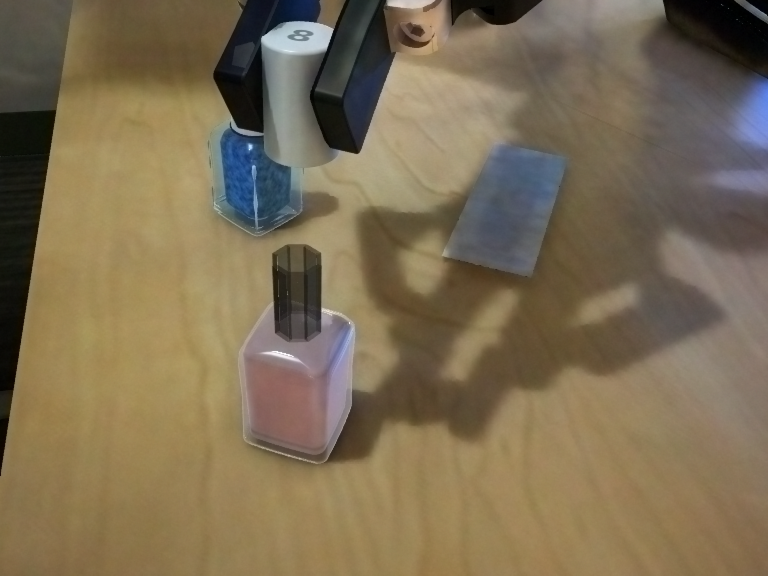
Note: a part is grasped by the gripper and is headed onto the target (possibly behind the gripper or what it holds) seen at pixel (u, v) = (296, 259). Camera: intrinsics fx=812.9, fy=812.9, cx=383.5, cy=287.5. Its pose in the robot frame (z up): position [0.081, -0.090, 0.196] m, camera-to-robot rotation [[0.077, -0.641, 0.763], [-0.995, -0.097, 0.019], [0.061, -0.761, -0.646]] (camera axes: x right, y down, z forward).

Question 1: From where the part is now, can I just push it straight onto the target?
No. Move the part 1.6 mm left and 2.6 mm closer to the camera. Then guide it straight on.

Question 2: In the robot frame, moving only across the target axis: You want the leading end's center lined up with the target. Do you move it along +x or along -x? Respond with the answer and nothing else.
-x

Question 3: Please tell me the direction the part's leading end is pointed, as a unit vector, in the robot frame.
[-0.02, -0.01, -1.00]

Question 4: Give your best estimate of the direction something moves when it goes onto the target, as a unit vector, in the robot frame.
[0.00, 0.00, -1.00]

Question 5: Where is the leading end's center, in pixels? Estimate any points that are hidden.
(302, 148)

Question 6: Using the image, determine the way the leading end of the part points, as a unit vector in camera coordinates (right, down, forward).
[-0.05, 0.77, 0.63]

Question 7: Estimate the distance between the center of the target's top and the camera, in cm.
21.0 cm

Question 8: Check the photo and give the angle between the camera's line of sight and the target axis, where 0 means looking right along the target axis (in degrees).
52 deg

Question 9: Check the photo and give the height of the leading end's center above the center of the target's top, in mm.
31.1 mm

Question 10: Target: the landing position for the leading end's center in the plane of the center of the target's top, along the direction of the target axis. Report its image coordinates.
(302, 252)

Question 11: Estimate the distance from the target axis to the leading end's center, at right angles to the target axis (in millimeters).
3.0 mm
